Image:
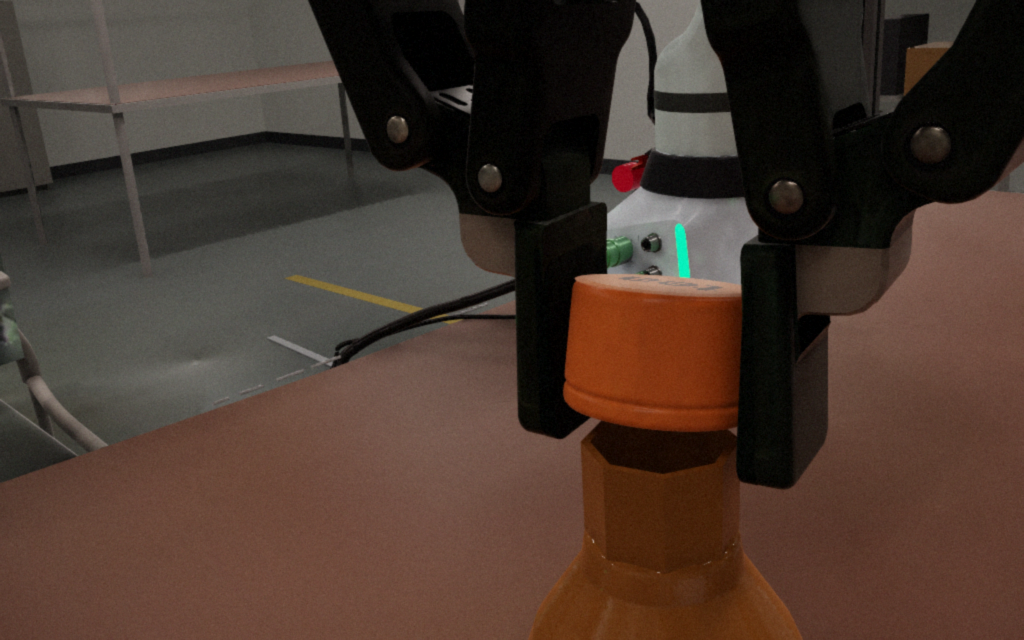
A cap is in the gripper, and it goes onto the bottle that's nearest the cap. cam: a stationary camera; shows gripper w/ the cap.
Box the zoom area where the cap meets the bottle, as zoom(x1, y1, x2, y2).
zoom(540, 220, 820, 500)
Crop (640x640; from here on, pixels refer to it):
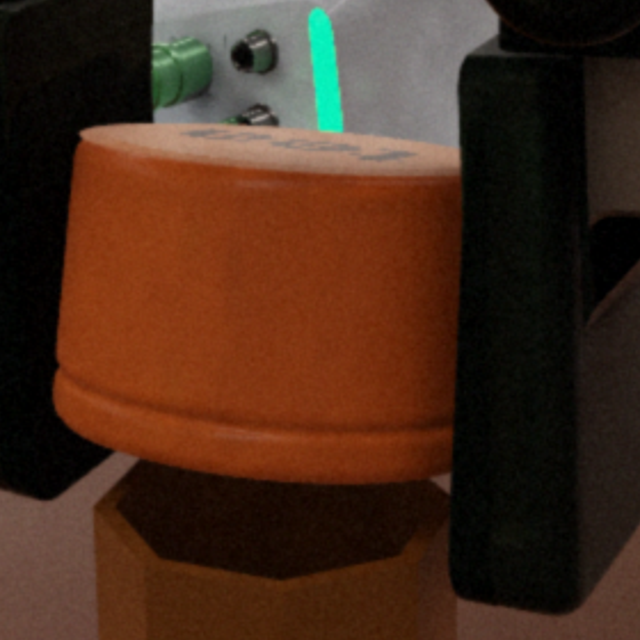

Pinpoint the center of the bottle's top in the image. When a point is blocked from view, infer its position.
[273, 504]

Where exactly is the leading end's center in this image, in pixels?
[266, 431]

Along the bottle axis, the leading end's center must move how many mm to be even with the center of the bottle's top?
5 mm

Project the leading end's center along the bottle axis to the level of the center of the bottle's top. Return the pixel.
[267, 488]

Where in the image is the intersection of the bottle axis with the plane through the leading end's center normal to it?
[272, 446]

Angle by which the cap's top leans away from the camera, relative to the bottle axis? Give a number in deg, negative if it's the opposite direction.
11

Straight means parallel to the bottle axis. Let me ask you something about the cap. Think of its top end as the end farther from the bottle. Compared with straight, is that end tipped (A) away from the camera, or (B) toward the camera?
A

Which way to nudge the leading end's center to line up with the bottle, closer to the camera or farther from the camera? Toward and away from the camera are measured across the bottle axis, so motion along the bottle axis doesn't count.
closer

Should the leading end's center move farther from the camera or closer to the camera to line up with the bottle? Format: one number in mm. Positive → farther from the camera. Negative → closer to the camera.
-3
